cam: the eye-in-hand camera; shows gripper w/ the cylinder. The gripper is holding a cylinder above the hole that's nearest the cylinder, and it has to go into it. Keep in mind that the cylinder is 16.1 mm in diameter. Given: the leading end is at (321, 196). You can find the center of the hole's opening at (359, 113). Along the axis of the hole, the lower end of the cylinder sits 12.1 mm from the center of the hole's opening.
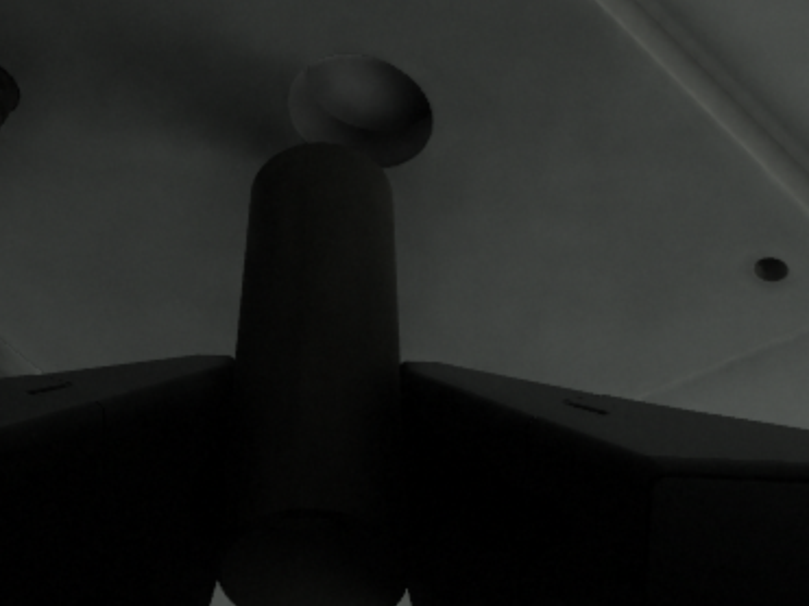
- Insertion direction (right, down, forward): [0.26, -0.55, 0.79]
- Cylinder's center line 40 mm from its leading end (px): (314, 487)
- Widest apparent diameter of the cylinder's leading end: 142 px
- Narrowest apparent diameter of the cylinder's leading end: 111 px

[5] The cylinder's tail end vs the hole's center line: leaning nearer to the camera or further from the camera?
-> Nearer

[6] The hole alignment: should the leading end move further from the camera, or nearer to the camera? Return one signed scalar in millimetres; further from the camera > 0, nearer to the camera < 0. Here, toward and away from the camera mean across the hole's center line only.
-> -2.9

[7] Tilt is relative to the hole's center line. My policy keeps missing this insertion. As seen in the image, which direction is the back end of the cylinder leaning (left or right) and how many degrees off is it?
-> Right, 11 degrees

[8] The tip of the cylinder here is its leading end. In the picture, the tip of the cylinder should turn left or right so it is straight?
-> right
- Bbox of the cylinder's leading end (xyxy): [250, 139, 393, 250]
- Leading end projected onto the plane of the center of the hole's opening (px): (344, 128)
